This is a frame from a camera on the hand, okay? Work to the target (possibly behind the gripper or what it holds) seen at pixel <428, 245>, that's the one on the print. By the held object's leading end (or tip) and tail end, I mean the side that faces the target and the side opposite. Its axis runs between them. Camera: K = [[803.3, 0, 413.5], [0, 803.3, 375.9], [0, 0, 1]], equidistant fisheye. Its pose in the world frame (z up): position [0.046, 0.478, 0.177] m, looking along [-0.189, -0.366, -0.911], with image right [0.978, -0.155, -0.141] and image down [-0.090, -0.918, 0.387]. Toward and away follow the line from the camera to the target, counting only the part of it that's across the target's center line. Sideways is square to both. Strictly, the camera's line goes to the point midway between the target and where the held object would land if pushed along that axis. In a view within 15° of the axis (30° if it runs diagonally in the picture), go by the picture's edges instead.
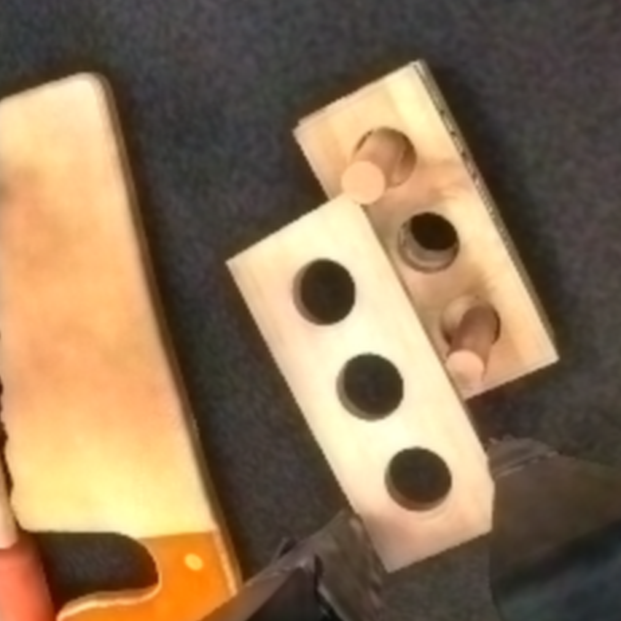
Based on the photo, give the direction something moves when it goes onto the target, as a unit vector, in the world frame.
[0.00, 0.00, -1.00]

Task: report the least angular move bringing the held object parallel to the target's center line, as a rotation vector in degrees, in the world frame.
[12, 0, 0]

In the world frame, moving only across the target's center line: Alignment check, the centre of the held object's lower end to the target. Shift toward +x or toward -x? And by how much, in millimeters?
10.8 mm +x

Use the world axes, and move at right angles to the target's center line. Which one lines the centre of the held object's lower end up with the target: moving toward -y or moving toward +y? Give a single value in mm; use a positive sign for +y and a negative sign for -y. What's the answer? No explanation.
21.2

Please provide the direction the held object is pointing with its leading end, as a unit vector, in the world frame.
[0.01, -0.21, -0.98]

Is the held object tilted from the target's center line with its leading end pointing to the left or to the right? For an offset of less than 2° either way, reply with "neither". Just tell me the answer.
right

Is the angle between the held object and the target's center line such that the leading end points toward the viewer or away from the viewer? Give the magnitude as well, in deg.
10° away

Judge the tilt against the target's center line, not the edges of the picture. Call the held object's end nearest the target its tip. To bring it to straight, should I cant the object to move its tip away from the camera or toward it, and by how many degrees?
Tip toward the camera, 10°

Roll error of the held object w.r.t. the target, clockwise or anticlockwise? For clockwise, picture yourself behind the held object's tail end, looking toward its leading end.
anticlockwise

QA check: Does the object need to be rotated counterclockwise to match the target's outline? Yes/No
No

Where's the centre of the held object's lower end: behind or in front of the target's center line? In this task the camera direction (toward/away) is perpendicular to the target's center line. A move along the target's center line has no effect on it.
behind

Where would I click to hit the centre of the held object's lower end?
(376, 384)

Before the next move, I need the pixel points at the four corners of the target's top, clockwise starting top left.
(289, 128), (413, 62), (560, 360), (440, 410)

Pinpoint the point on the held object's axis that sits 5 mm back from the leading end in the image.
(370, 389)

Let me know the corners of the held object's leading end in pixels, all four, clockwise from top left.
(235, 258), (358, 189), (519, 511), (393, 562)

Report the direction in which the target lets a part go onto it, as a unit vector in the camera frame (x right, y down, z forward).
[0.14, -0.39, 0.91]

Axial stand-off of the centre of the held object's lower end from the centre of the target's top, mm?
21.4 mm

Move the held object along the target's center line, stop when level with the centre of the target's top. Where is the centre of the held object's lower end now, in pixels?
(394, 345)
